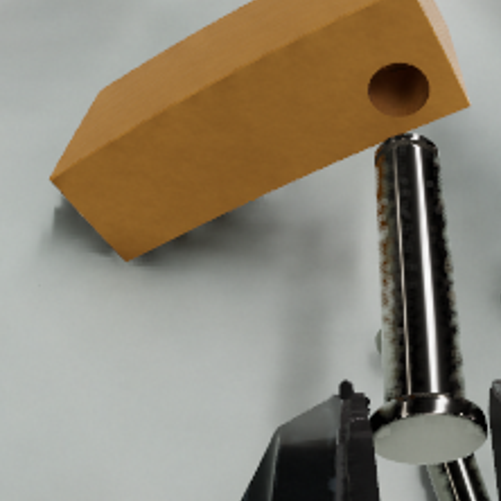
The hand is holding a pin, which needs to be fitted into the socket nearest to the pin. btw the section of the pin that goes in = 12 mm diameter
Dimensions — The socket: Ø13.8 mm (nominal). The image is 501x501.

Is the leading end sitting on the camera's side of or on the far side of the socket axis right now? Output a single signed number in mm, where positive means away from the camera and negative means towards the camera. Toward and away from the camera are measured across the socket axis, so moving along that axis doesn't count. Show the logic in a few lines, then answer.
Leading end at [406, 155], socket at [398, 90]
Gap along the axis ≈ 31.9 mm
Pushed straight in, it lands at [398, 81]
Its miss has a component of 9.0 px towards the camera
Scale that way ≈ 3.94 px/mm
Offset = 9.0 / 3.94 = 2.3 mm
Final answer: -2.3

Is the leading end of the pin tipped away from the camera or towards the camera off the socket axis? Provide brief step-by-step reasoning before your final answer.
If it were straight, the pin would be seen about 32° from end-on
It's seen about 42° from end-on
Its rear end leans 42 - 32 = 10° away from the camera, so its leading end points towards the camera
Final answer: towards

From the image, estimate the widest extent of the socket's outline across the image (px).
62 px

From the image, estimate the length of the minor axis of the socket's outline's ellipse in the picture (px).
54 px

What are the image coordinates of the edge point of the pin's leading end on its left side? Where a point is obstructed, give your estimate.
[374, 158]

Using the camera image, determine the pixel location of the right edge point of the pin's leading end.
[438, 152]

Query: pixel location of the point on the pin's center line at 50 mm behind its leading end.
[424, 391]

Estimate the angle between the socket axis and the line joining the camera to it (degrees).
27°

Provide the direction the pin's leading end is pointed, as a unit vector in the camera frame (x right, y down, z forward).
[-0.01, -0.87, 0.49]

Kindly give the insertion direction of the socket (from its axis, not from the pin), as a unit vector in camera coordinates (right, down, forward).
[0.01, -0.77, 0.64]

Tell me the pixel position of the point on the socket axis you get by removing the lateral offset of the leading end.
[407, 165]

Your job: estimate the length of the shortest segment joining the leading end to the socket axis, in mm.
2.3 mm
